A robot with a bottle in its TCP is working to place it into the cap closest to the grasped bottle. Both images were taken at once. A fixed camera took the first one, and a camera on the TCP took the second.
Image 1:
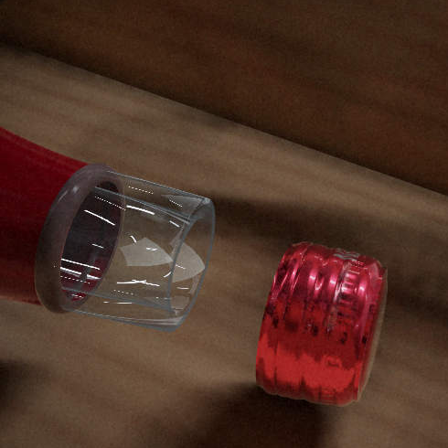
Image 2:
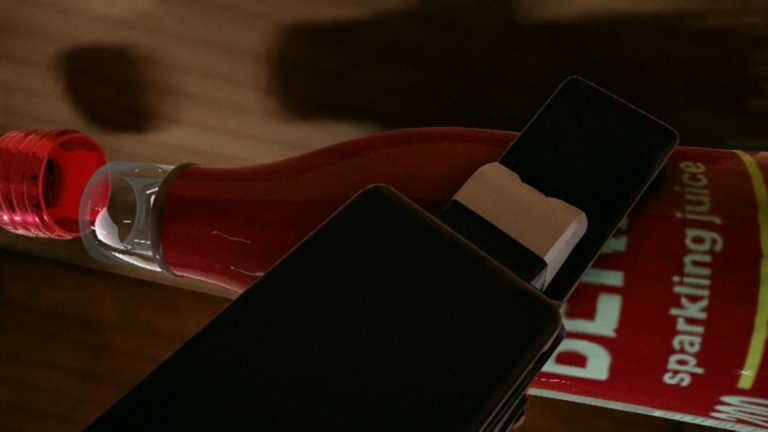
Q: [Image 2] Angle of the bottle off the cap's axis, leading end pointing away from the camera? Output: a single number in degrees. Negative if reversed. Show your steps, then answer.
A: Leading end at (114, 211)
50 mm back along its center line: (310, 236)
If it were straight, that would be at (312, 226)
The difference has a component of 1.3 px nearer to the camera
At about 1.39 px/mm, that's 1.3 / 1.39 = 0.9 mm
Its rear end leans asin(0.9 / 50) = 1° that way, so its leading end points further from the camera
Answer: +1
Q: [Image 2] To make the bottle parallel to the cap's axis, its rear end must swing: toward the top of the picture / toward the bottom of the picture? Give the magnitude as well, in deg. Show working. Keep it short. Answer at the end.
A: Leading end at (114, 211)
50 mm back along its center line: (310, 236)
If it were straight, that would be at (312, 226)
The difference has a component of 9.2 px toward the bottom of the picture
At about 4.46 px/mm, that's 9.2 / 4.46 = 2.1 mm
Its rear end leans asin(2.1 / 50) = 2° that way, so its leading end points toward the top of the picture
Answer: up, 2 degrees
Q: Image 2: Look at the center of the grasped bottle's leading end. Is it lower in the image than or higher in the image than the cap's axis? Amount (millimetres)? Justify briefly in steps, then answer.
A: Leading end at (114, 211), cap at (77, 185)
Gap along the axis ≈ 16.0 mm
Pushed straight in, it lands at (56, 207)
Its miss has a component of 23.8 px toward the bottom of the picture
Scale that way ≈ 3.97 px/mm
Offset = 23.8 / 3.97 = 6.0 mm
Answer: lower, 6.0 mm
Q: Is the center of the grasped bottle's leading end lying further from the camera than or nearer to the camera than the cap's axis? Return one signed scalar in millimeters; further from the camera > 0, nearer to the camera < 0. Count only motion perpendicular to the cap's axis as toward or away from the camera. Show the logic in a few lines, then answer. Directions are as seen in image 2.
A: Image 2: leading end at (114, 211), cap at (77, 185)
Image 1: leading end at (190, 264), cap at (278, 314)
Let g be the gap along the axis, d the offset away from image 2's camera, and s the offset downward in image 2
s ≈ 6.0 mm
In image 2 it looks 8.2 mm out along the axis: 0.79 g + 0.62 d - 0.01 s = 8.2
In image 1 it looks 17.1 mm out along the axis: 0.98 g - 0.18 d + 0.02 s = 17.1
Solving: g = 16.0 mm, d = -7.1 mm
Answer: -7.1
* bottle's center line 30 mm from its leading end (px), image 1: (25, 223)
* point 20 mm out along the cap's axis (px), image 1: (173, 292)
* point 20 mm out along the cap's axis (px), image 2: (148, 189)
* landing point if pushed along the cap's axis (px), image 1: (278, 283)
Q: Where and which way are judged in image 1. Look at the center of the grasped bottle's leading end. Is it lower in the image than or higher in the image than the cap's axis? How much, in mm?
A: higher, 5.5 mm
